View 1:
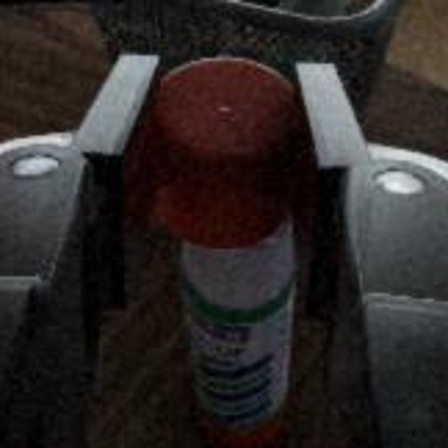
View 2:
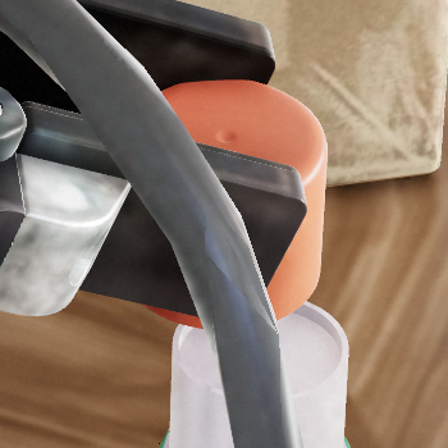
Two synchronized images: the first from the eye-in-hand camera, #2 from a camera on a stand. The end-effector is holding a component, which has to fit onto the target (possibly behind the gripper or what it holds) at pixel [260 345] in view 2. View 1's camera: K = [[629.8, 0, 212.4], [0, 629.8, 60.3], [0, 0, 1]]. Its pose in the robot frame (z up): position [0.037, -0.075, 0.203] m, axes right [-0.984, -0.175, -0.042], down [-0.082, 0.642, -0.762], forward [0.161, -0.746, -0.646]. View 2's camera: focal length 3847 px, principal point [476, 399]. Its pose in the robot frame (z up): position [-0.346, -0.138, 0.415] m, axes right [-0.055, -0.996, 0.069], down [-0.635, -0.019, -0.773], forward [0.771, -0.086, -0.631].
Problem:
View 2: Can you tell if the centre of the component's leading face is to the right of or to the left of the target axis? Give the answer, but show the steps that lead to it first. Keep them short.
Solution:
Bottom at [219, 264], target at [260, 345]
Gap along the axis ≈ 12.2 mm
Pushed straight on, it lands at [217, 338]
Its miss has a component of 44.0 px to the left
Scale that way ≈ 7.6 px/mm
Offset = 44.0 / 7.6 = 5.8 mm
=> Left
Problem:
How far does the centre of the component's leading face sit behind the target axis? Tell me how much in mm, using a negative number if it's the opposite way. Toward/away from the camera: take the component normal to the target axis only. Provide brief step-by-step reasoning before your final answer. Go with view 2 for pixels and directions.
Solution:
View 2: bottom at [219, 264], target at [260, 345]
View 1: bottom at [222, 188], target at [235, 204]
Let g be the gap along the axis, d the offset away from view 2's camera, and s the offset to the right in view 2
s ≈ -5.8 mm
In view 2 it looks 10.3 mm out along the axis: 0.78 g + 0.62 d = 10.3
In view 1 it looks -2.4 mm across the axis (right is positive): -0.98 d + 0.2 s = -2.4
Solving: g = 12.2 mm, d = 1.3 mm
=> 1.3
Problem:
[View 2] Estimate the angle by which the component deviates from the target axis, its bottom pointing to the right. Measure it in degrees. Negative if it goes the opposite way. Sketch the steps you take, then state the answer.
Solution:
Bottom at [219, 264]
20 mm back along its center line: [225, 145]
If it were straight, that would be at [223, 139]
The difference has a component of 2.2 px to the right
At about 7.92 px/mm, that's 2.2 / 7.92 = 0.3 mm
Its tail end leans asin(0.3 / 20) = 1° that way, so its bottom points to the left
=> -1
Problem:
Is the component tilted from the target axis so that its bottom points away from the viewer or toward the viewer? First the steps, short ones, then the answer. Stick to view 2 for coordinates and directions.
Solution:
If it were straight, the component would be seen about 53° from end-on
It's seen about 49° from end-on
Its tail end leans 53 - 49 = 4° toward the viewer, so its bottom points away from the viewer
=> Away
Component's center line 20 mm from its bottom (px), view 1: [225, 110]
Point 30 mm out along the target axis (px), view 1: [232, 97]
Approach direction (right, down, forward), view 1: [0.04, 0.76, 0.65]
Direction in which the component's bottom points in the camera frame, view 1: [-0.02, 0.76, 0.65]
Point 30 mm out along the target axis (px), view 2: [268, 161]
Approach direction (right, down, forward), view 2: [-0.07, 0.77, 0.63]
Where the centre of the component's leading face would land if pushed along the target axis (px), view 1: [224, 227]
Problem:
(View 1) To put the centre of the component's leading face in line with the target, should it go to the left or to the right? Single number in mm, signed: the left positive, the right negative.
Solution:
-2.5
